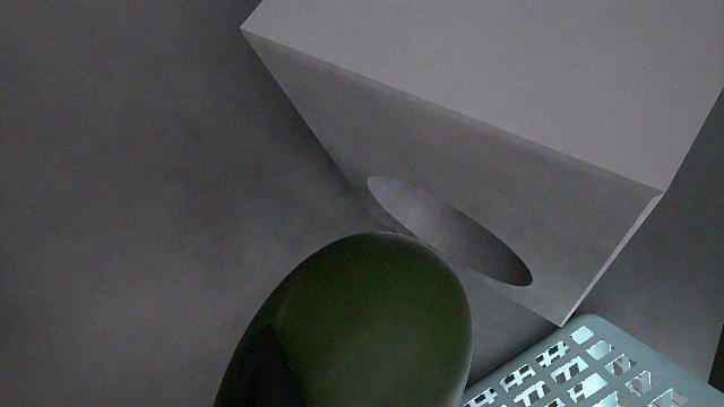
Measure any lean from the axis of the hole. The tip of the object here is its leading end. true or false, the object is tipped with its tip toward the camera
true

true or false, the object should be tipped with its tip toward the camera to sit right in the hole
false

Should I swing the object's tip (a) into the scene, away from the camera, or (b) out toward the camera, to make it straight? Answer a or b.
a

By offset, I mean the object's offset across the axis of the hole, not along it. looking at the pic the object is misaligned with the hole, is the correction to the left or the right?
to the right

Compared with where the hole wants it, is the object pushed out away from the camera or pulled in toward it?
Pulled in

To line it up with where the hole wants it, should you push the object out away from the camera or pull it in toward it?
Push out

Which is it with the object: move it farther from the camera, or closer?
Move it farther from the camera, 7.5 mm.
